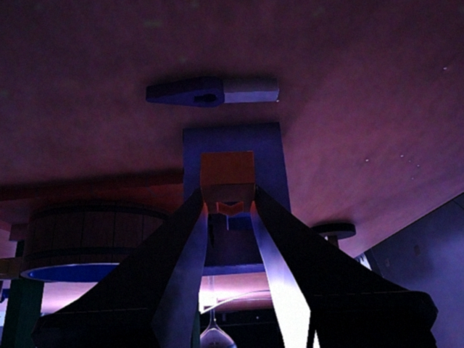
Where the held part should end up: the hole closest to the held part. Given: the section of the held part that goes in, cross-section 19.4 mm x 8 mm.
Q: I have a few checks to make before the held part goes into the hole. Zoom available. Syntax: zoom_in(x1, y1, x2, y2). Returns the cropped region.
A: zoom_in(140, 120, 280, 260)
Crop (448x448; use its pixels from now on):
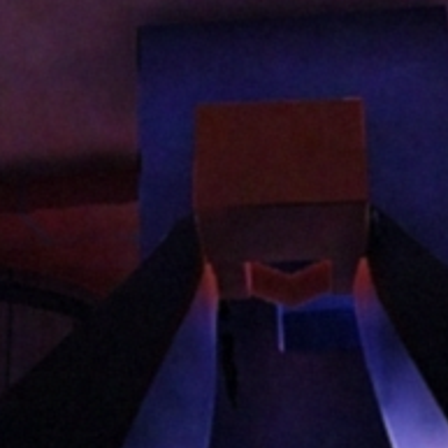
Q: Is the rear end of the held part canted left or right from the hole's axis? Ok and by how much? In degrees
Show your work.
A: Leading end at (292, 297)
30 mm back along its center line: (283, 194)
If it were straight, that would be at (284, 228)
The difference has a component of 1.2 px left
At about 8.4 px/mm, that's 1.2 / 8.4 = 0.1 mm
Its rear end leans asin(0.1 / 30) = 0° that way
Final answer: 0 deg
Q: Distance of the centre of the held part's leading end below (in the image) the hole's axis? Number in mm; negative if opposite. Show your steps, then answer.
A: Leading end at (292, 297), hole at (352, 310)
Gap along the axis ≈ 10.3 mm
Pushed straight in, it lands at (294, 316)
Its miss has a component of 5.5 px toward the bottom of the picture
Scale that way ≈ 6.45 px/mm
Offset = 5.5 / 6.45 = 0.9 mm
Final answer: 0.9
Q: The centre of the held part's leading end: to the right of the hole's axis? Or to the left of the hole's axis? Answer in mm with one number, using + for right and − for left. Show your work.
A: Leading end at (292, 297), hole at (352, 310)
Gap along the axis ≈ 10.3 mm
Pushed straight in, it lands at (294, 316)
Its miss has a component of 58.7 px left
Scale that way ≈ 6.63 px/mm
Offset = 58.7 / 6.63 = 8.9 mm
Final answer: -8.9
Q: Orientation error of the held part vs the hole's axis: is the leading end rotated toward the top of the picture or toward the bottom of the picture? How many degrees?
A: down, 9 deg
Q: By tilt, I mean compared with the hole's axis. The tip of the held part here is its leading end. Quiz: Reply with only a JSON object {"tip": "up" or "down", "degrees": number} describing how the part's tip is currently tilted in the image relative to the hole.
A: {"tip": "down", "degrees": 9}
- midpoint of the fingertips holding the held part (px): (287, 240)
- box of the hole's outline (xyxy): [276, 269, 431, 352]
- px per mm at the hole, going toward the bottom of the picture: 6.4
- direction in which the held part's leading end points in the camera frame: [0.03, 0.51, 0.86]
